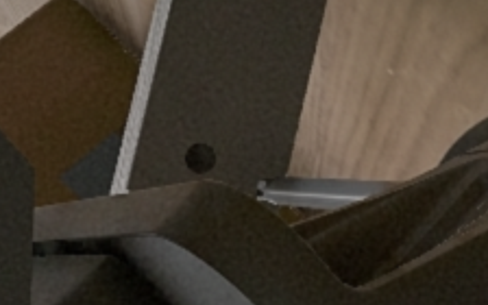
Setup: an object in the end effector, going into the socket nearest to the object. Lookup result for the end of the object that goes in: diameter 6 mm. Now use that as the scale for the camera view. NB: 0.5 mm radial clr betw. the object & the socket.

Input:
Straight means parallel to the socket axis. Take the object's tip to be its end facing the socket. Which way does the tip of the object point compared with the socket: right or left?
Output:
Left
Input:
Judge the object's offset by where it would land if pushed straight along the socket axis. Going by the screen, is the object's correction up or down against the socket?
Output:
The correction is up on the screen.
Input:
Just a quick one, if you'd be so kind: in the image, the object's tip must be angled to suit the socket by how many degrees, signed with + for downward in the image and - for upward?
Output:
+5°
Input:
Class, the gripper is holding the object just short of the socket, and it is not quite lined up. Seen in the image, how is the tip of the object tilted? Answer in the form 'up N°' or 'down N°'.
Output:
up 5°
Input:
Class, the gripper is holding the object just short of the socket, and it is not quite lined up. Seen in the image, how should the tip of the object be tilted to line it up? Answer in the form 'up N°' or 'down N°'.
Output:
down 5°
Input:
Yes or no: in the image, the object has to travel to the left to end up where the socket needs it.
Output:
Yes
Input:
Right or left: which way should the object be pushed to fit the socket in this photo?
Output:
It should be pushed to the left.
